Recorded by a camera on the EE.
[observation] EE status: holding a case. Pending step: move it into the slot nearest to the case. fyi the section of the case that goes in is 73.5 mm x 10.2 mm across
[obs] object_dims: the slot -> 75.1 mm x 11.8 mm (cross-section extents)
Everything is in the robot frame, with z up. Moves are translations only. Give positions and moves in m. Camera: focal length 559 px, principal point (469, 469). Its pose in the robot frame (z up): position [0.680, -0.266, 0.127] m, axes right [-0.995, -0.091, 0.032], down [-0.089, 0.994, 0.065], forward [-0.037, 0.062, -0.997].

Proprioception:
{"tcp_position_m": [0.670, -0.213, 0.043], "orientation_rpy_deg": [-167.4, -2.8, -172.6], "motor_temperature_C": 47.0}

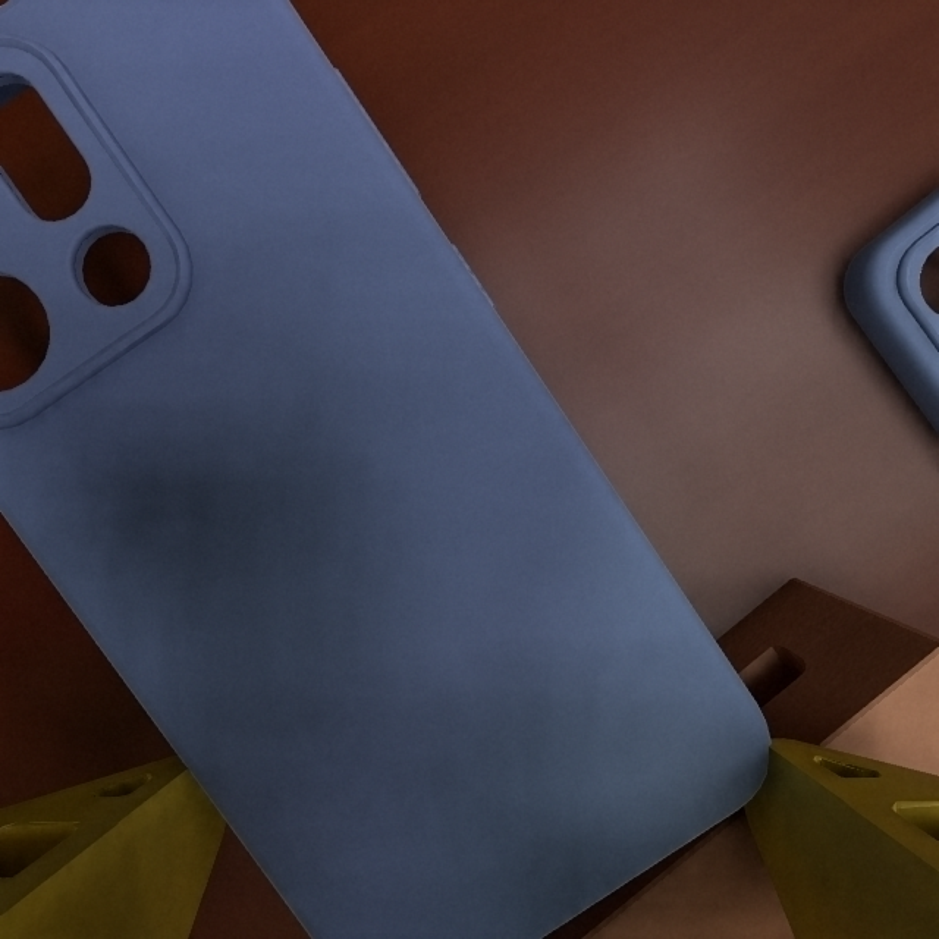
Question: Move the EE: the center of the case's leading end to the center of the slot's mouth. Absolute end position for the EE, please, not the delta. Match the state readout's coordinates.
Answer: [0.652, -0.216, 0.017]
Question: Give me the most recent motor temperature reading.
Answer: 47.0 C
